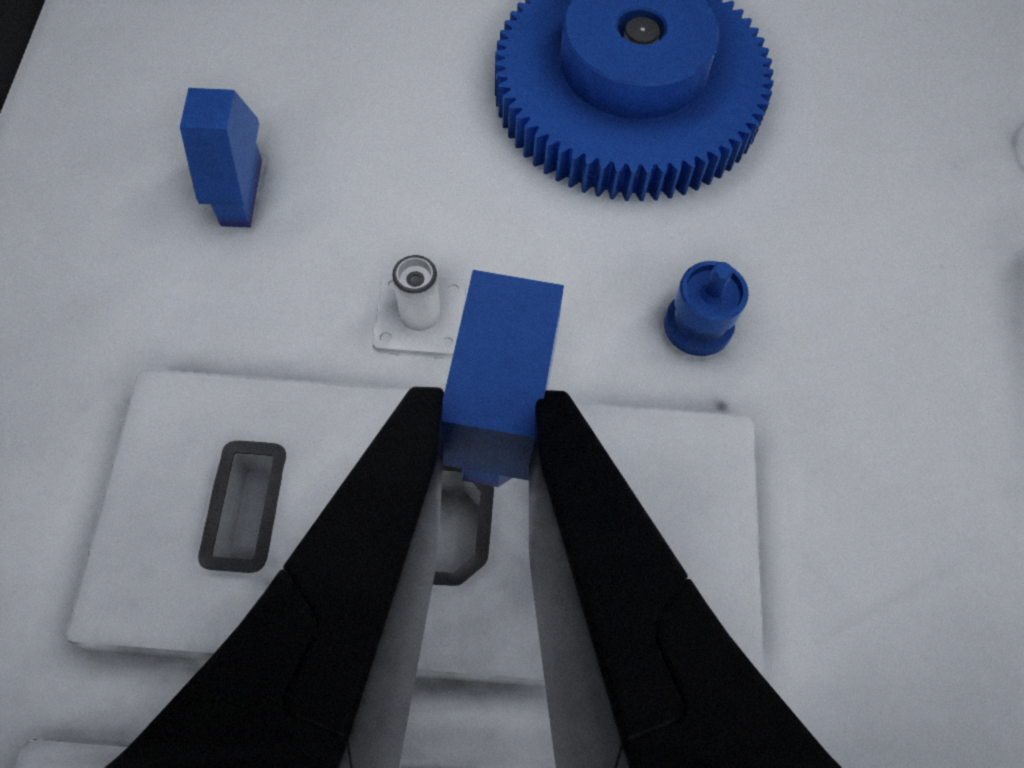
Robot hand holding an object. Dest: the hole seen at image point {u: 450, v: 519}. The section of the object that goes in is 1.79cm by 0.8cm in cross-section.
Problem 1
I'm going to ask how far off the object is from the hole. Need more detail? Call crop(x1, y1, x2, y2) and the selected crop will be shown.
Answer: crop(280, 250, 700, 670)
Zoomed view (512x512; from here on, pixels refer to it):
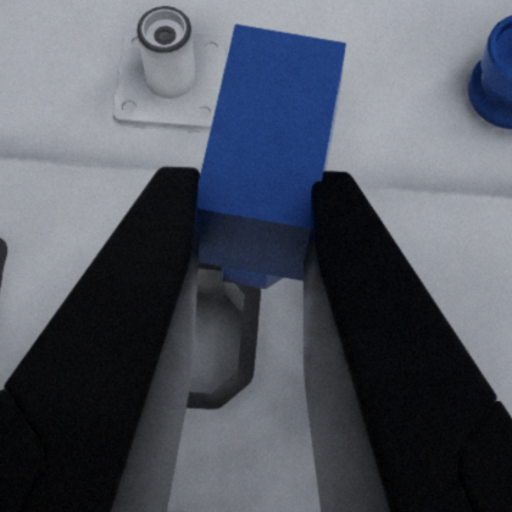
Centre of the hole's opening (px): (207, 329)
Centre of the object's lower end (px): (268, 219)
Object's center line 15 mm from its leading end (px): (270, 171)
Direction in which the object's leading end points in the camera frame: [-0.03, 0.40, 0.92]
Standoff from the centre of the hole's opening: 28.7 mm
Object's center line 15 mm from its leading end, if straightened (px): (270, 168)
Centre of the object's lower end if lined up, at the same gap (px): (199, 262)
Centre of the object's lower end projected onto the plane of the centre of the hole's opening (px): (266, 291)
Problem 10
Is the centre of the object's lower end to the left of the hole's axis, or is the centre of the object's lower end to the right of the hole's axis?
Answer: Right
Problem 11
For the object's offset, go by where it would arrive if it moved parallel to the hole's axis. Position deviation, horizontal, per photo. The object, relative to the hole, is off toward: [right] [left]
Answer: Right
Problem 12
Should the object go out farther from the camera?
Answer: No
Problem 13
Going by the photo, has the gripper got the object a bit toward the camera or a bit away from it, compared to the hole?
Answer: A bit away from the camera, 5.2 mm.
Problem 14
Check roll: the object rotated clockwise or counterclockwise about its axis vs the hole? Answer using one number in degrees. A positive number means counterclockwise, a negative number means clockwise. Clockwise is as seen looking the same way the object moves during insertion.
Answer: -8
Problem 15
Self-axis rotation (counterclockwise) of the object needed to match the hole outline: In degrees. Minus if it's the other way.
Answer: +8
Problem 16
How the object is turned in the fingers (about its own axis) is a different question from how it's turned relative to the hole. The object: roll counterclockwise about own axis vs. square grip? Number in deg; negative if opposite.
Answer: -10
